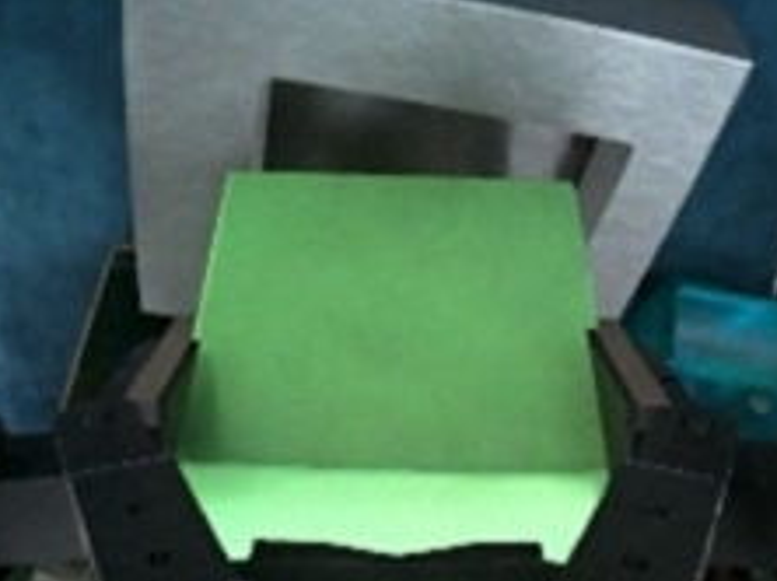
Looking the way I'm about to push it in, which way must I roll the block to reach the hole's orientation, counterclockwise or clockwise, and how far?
Clockwise, 9°.
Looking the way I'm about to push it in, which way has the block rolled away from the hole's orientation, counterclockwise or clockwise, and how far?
Counterclockwise, 9°.
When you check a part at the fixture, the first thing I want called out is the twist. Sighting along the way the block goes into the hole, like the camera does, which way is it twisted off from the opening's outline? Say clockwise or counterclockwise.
counterclockwise
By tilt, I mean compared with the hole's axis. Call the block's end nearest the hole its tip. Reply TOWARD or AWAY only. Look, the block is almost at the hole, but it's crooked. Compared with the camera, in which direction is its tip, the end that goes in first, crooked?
TOWARD
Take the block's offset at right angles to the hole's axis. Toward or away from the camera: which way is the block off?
Away from the camera
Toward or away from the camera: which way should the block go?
Toward the camera
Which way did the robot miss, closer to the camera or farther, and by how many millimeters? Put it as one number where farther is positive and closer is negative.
+10.4 mm
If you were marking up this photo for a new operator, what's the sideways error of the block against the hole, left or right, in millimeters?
Left, 4.8 mm
